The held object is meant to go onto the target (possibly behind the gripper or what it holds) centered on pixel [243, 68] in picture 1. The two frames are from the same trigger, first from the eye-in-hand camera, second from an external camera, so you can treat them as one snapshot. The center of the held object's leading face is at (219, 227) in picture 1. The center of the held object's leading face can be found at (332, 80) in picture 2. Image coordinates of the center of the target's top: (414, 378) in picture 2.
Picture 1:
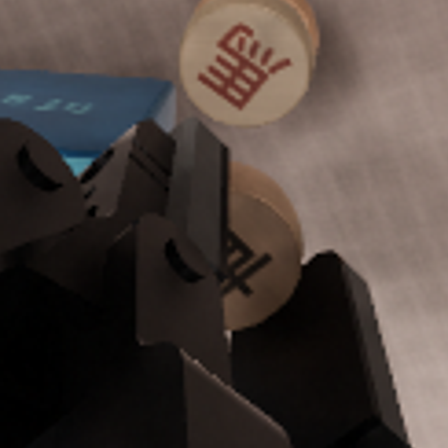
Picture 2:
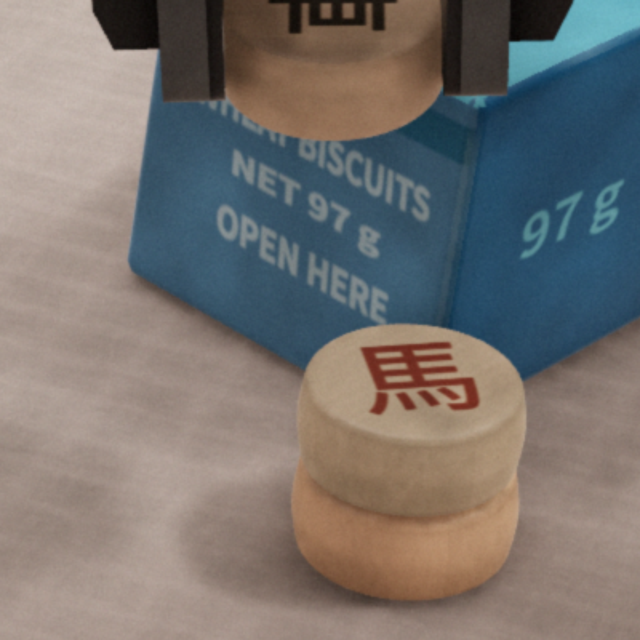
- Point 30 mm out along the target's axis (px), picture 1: (224, 137)
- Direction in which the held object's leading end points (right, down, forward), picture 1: [0.05, -0.33, 0.94]
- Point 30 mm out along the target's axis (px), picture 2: (433, 141)
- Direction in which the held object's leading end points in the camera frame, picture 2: [-0.01, 0.83, 0.55]
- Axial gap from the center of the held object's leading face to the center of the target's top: 31 mm
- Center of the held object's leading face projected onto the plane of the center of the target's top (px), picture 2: (316, 322)
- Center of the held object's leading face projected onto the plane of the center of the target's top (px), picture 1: (238, 143)
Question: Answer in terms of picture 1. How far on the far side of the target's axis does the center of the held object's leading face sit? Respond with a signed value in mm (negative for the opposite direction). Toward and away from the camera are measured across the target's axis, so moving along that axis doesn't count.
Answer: 15
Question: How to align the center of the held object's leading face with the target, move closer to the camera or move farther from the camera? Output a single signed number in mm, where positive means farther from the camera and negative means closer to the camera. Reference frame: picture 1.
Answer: -15
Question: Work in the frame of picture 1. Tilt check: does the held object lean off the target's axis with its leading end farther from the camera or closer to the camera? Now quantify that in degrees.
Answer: 3° farther
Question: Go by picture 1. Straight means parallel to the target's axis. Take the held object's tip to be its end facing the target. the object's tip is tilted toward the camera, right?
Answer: no
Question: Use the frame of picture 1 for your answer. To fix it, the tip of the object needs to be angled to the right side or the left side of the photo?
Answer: It needs to be angled to the right side.
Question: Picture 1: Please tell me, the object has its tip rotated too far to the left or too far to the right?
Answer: Too far to the left.
